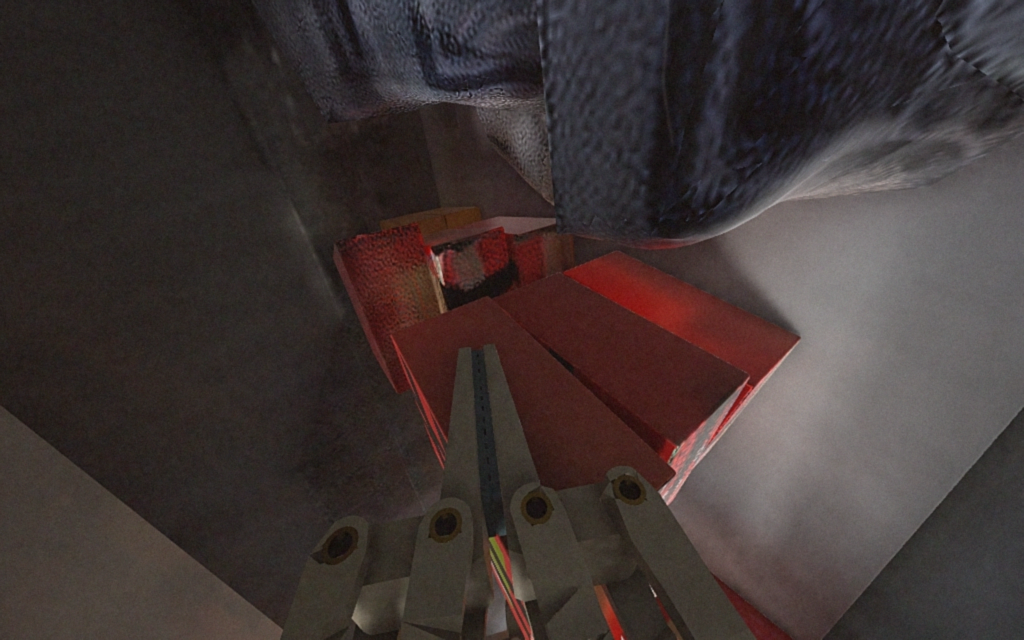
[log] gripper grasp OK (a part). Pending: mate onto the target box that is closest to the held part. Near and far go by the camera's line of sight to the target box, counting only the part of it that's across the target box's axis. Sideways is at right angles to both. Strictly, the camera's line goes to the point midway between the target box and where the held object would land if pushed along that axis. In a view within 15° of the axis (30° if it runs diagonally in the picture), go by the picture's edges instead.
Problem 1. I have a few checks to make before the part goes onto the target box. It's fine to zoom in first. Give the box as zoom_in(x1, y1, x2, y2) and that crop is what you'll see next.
zoom_in(350, 90, 900, 640)
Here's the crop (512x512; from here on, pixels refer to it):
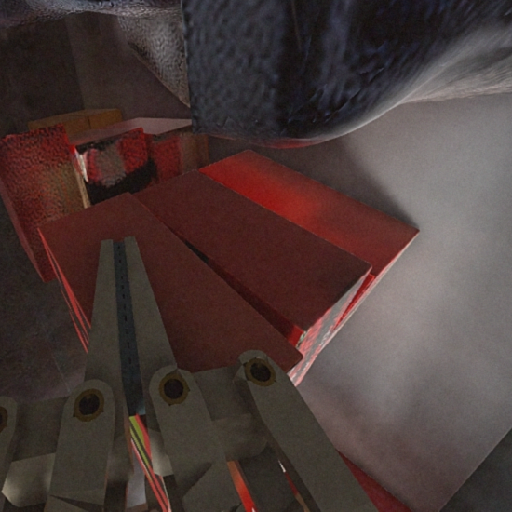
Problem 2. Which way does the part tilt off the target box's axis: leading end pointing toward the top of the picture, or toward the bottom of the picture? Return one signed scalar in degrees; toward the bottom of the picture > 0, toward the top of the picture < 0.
2
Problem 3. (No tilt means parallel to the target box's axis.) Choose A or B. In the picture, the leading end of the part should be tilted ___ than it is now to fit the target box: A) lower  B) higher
B
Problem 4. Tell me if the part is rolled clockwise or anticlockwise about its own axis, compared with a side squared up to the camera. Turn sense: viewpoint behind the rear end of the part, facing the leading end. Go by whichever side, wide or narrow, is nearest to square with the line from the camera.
Anticlockwise
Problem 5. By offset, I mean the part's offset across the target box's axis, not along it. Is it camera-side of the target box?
Yes.
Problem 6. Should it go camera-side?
No.
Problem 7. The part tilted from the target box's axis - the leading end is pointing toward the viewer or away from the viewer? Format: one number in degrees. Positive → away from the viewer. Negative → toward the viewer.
-3
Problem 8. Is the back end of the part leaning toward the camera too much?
No
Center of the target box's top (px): (188, 314)
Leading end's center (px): (186, 316)
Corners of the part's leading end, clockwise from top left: (128, 190), (305, 355), (244, 446), (139, 301)
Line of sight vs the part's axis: 69°
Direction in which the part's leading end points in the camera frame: [0.84, -0.37, 0.41]
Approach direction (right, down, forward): [0.81, -0.37, 0.46]
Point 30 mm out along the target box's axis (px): (149, 341)
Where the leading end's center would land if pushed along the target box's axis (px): (191, 312)
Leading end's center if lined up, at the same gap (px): (182, 318)
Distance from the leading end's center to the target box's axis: 5.9 mm
